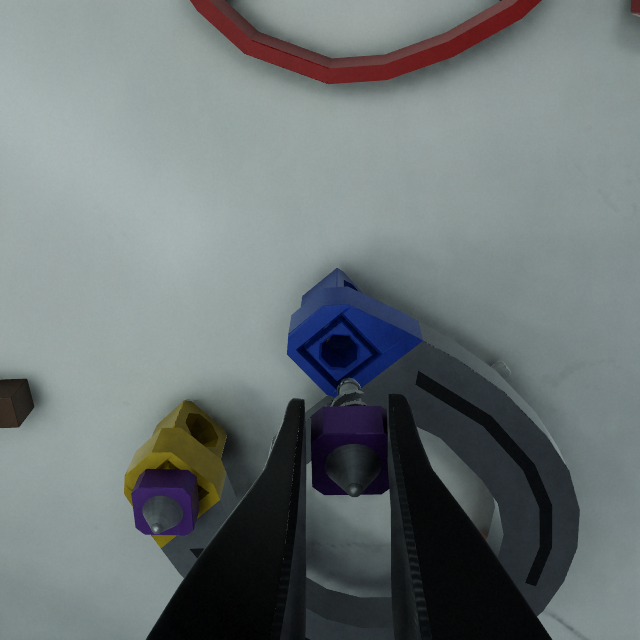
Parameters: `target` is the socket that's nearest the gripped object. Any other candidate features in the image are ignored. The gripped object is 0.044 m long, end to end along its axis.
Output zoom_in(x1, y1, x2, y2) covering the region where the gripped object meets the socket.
zoom_in(240, 300, 440, 500)
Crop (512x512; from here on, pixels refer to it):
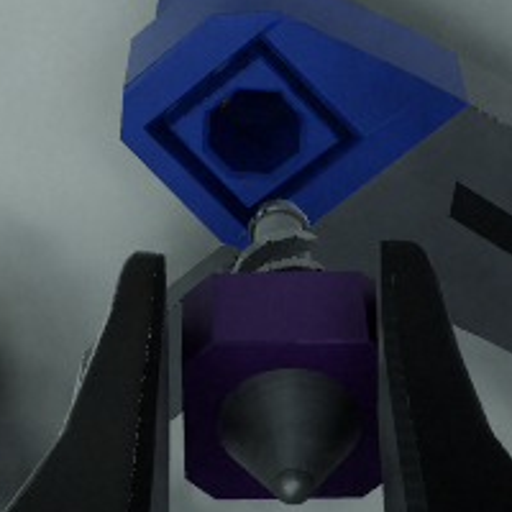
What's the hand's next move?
Swing the gripped object's rear end 7° closer to the camera, pivoting on its leading end. Move the gripped object 2.7 mm left and 2.7 mm farther from the camera. Then push it straight in.
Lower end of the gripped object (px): (277, 216)
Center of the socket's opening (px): (254, 134)
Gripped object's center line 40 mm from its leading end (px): (292, 466)
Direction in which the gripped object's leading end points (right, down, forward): [0.00, -0.52, 0.85]
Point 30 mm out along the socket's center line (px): (253, 253)
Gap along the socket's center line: 26.1 mm
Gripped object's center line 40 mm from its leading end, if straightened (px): (280, 424)
